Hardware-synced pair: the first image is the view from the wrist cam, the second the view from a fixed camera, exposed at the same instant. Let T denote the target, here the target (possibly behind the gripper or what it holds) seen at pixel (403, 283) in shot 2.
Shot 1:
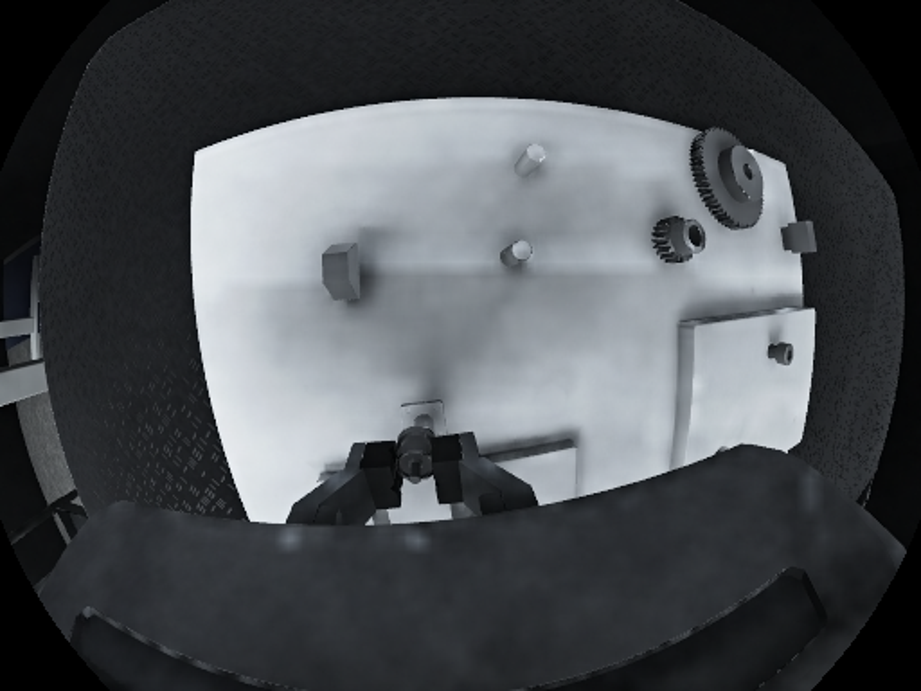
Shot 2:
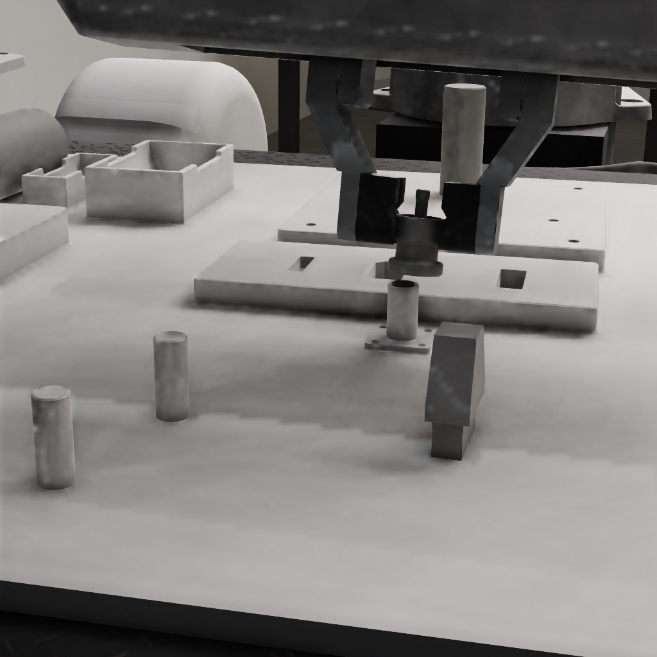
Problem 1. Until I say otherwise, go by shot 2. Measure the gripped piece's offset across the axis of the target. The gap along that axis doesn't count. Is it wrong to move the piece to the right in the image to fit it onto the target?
Yes

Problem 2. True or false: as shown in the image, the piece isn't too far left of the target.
True

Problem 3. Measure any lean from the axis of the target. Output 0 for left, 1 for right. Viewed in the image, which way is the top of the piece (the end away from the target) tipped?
1

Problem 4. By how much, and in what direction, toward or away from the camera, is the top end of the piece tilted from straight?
9° away from the camera

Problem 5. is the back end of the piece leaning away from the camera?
yes
